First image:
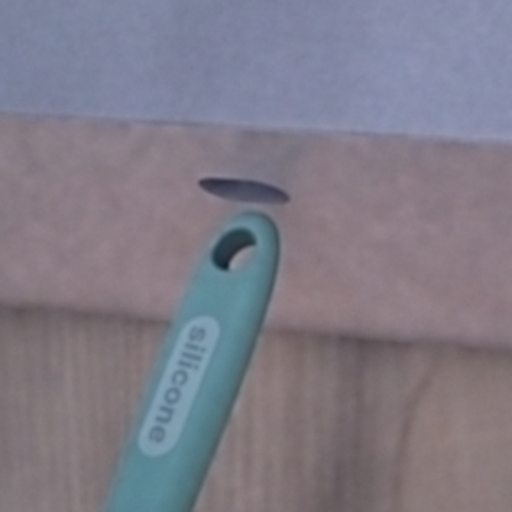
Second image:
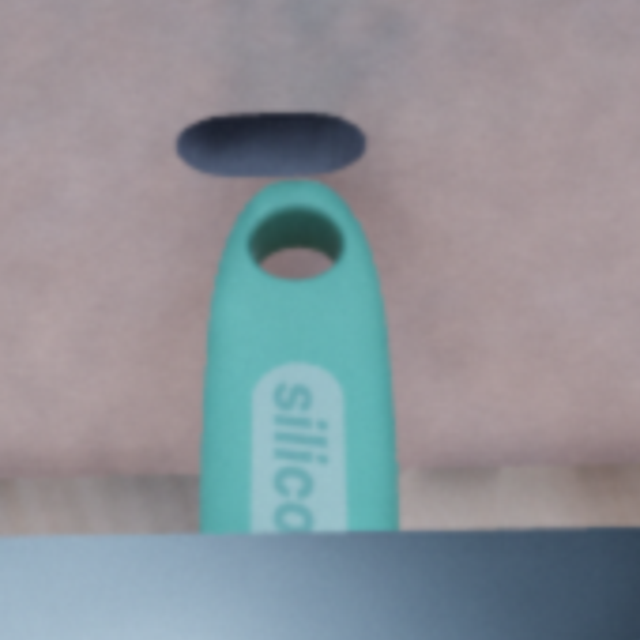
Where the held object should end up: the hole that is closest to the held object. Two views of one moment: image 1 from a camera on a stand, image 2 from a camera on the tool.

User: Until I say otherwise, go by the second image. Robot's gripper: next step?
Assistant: Tilt the held object's back end 6° to the far side, pivoting on its leading end. Shift the held object 2.0 mm left and 2.7 mm to the near side. Then guide it straight in.

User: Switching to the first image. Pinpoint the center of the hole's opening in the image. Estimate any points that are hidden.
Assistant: (244, 191)

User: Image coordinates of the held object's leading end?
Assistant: (258, 213)

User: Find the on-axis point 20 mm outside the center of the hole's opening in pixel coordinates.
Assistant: (209, 308)

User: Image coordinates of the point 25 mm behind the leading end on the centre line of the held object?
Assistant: (206, 355)

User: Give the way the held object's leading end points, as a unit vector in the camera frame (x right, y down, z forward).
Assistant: [0.32, -0.86, 0.40]

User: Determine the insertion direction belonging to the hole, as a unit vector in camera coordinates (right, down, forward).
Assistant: [0.27, -0.91, 0.33]

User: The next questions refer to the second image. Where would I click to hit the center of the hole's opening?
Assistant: (271, 145)

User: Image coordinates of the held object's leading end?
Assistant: (295, 188)

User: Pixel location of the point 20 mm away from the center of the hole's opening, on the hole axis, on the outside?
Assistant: (274, 355)

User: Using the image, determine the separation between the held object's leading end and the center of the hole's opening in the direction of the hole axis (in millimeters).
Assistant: 2.6 mm

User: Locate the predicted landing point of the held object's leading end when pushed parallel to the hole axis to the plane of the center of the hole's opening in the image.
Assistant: (295, 163)

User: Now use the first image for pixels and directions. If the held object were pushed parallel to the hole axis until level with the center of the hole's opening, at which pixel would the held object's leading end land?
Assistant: (263, 198)

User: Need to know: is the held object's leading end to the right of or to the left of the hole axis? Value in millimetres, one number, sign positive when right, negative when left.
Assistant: 3.2
